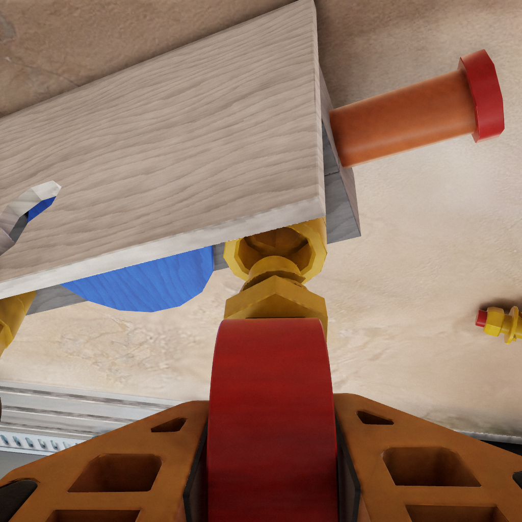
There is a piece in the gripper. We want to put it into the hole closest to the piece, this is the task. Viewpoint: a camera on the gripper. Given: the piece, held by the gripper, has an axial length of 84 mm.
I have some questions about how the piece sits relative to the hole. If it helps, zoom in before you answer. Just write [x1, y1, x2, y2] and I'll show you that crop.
[110, 180, 430, 500]
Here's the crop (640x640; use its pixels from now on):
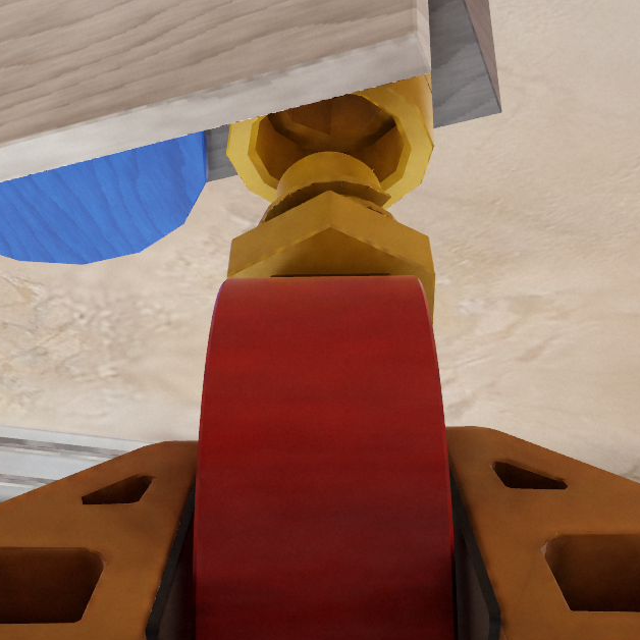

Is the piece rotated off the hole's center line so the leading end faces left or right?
Left

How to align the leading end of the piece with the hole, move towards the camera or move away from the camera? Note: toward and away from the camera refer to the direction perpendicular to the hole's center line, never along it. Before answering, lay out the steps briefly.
Leading end at [328, 190], hole at [328, 151]
Gap along the axis ≈ 4.2 mm
Pushed straight in, it lands at [330, 170]
Its miss has a component of 18.5 px away from the camera
Scale that way ≈ 4.9 px/mm
Offset = 18.5 / 4.9 = 3.8 mm
Answer: Towards

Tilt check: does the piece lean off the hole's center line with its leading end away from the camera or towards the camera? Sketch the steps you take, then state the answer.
If it were straight, the piece would be seen about 47° from end-on
It's seen about 32° from end-on
Its tail end leans 47 - 32 = 15° towards the camera, so its leading end points away from the camera
Answer: Away

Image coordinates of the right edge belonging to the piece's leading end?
[379, 192]

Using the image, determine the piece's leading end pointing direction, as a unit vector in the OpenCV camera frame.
[0.01, -0.51, 0.86]

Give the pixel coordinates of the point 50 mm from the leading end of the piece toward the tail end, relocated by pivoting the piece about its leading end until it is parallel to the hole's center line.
[309, 527]

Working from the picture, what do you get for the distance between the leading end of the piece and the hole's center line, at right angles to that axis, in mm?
3.8 mm
